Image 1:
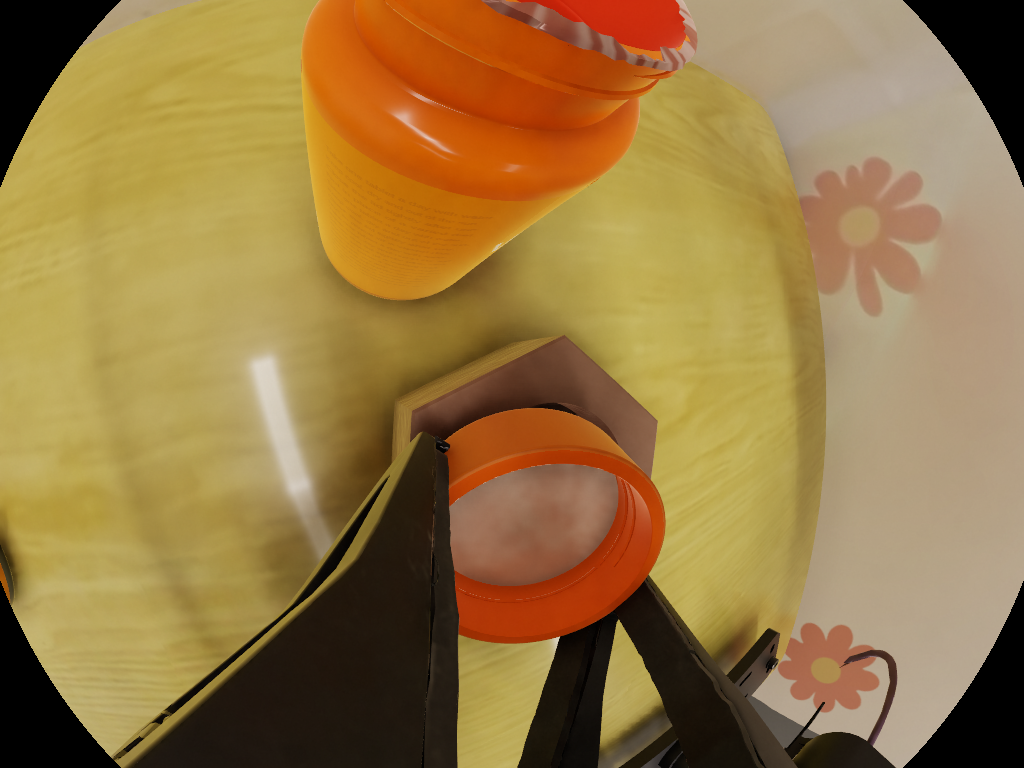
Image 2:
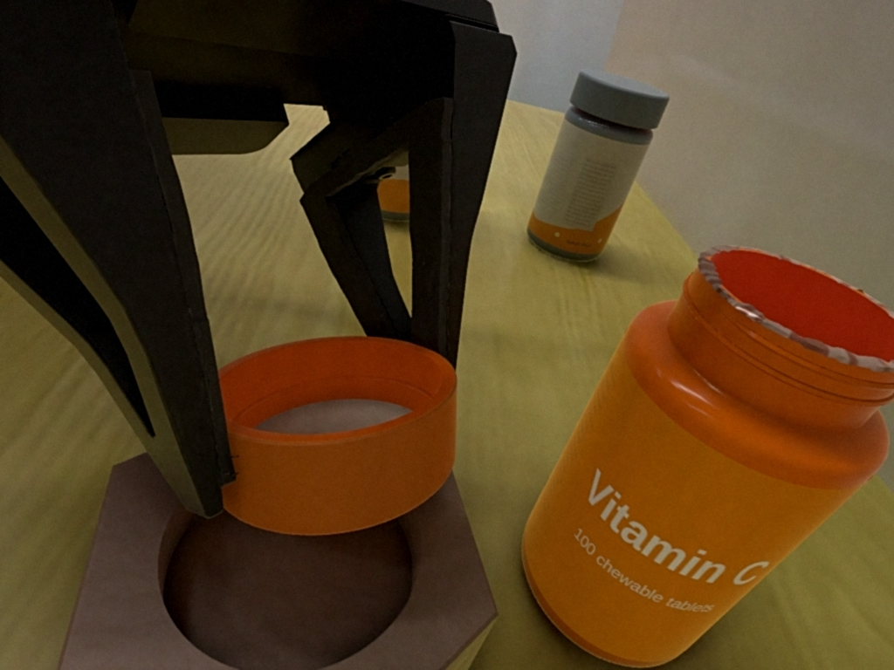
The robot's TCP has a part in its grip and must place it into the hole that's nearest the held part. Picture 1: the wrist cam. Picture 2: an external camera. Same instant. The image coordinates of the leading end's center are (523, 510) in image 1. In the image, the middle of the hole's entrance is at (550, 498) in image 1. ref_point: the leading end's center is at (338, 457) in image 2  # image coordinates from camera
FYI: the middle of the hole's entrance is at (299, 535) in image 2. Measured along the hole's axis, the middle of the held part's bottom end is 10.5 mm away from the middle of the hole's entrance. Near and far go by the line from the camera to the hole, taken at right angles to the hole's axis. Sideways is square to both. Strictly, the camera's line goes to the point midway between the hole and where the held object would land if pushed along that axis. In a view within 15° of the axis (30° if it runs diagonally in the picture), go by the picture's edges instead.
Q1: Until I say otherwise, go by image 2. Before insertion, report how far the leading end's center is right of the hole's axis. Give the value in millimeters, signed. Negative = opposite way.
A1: 5.9
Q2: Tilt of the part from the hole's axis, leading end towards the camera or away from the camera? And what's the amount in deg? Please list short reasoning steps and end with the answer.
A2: Leading end at (338, 457)
10 mm back along its center line: (335, 415)
If it were straight, that would be at (343, 425)
The difference has a component of 10.9 px away from the camera
At about 3.61 px/mm, that's 10.9 / 3.61 = 3.0 mm
Its rear end leans asin(3.0 / 10) = 17° that way, so its leading end points towards the camera
Final answer: towards, 17 degrees
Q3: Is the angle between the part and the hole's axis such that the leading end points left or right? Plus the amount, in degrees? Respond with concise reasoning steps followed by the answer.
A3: Leading end at (338, 457)
10 mm back along its center line: (335, 415)
If it were straight, that would be at (343, 425)
The difference has a component of 9.1 px left
At about 5.0 px/mm, that's 9.1 / 5.0 = 1.8 mm
Its rear end leans asin(1.8 / 10) = 10° that way, so its leading end points right
Final answer: right, 10 degrees
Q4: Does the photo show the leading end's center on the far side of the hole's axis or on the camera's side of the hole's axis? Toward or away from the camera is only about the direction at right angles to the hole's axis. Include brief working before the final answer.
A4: Image 2: leading end at (338, 457), hole at (299, 535)
Image 1: leading end at (523, 510), hole at (550, 498)
Let g be the gap along the axis, d the offset away from image 2's camera, and s the offset to the right in image 2
s ≈ 5.9 mm
In image 2 it looks 15.6 mm out along the axis: 0.53 g + 0.85 d - 0.04 s = 15.6
In image 1 it looks -3.8 mm out along the axis: 0.58 g - 0.52 d - 0.62 s = -3.8
Solving: g = 10.6 mm, d = 12.0 mm
Final answer: far side
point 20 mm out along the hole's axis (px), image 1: (596, 524)
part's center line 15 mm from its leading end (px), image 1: (538, 555)
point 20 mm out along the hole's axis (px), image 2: (305, 473)
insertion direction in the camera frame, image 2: [-0.22, 0.79, 0.58]
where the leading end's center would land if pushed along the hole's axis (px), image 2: (333, 488)
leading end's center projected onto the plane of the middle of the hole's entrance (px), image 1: (504, 496)
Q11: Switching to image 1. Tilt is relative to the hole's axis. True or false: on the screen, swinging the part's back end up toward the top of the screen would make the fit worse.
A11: False
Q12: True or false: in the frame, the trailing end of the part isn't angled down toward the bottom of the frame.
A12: False
